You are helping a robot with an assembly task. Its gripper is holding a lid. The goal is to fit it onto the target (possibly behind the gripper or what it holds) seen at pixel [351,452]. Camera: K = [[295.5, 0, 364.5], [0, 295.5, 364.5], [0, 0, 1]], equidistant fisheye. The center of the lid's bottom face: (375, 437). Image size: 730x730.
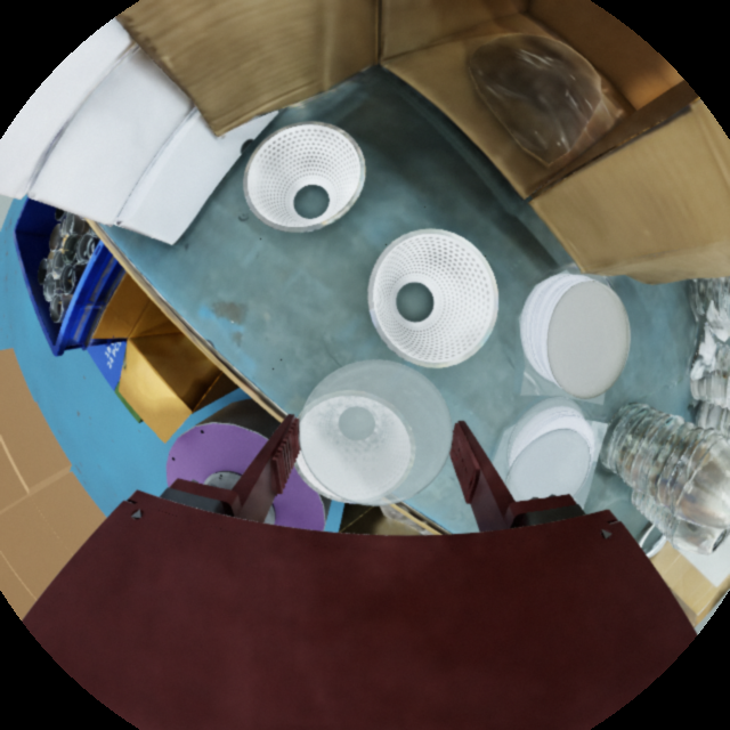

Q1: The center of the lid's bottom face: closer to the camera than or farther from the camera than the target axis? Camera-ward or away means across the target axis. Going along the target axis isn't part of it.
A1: Closer
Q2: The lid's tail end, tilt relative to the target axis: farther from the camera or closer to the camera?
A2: Closer
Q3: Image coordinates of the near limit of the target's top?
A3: (357, 390)
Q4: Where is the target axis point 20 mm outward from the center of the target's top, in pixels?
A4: (348, 468)
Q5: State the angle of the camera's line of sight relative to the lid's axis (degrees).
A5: 17°
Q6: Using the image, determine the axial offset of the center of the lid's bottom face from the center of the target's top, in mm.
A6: 10.8 mm
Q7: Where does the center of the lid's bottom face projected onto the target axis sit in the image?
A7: (349, 460)
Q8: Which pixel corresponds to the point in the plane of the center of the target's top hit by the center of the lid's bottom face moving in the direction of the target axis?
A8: (375, 429)
